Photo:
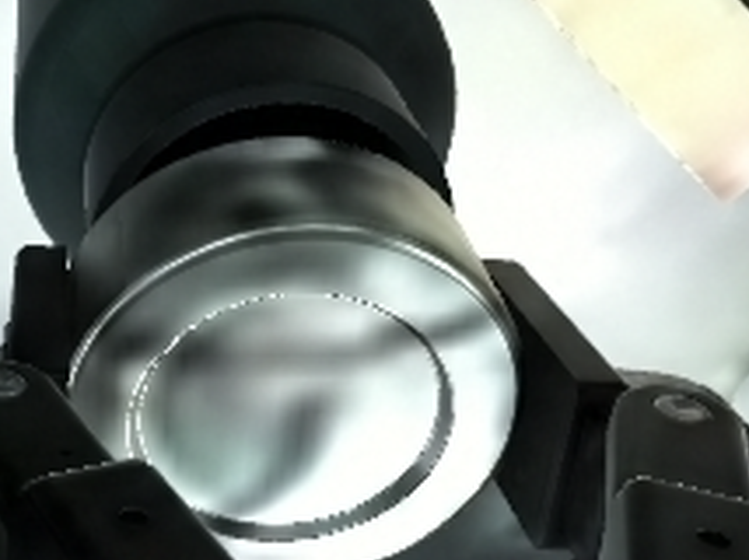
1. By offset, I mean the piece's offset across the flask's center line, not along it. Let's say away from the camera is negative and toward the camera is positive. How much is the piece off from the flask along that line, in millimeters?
-8.9 mm
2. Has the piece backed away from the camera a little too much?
Yes
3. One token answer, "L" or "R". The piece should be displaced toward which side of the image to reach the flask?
R
